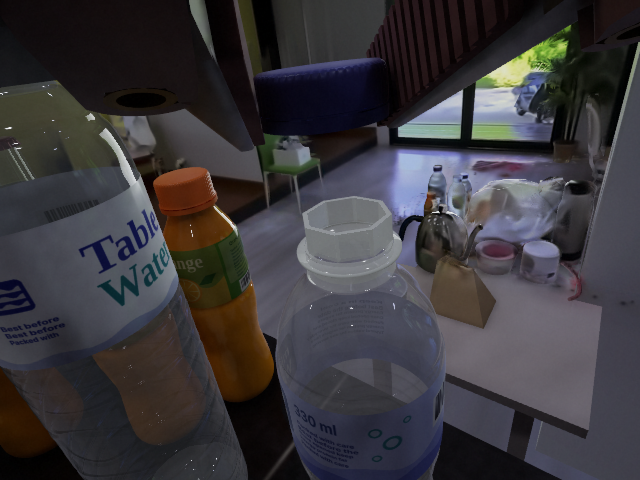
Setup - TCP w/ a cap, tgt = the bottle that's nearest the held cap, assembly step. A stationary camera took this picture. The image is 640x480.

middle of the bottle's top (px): (345, 213)
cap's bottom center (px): (323, 119)
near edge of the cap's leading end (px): (324, 133)
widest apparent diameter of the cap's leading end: 130 px
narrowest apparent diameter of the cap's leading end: 23 px
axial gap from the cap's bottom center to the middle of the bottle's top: 26.9 mm
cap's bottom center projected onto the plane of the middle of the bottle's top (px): (335, 219)

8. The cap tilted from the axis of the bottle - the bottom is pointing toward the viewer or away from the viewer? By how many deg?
1° toward

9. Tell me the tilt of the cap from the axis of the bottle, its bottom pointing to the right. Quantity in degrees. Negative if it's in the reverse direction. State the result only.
0

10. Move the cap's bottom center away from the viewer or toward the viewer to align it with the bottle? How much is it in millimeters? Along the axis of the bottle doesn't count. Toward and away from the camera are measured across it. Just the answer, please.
3.2 mm away

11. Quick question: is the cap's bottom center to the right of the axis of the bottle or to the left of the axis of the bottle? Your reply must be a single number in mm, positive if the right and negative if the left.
-3.1
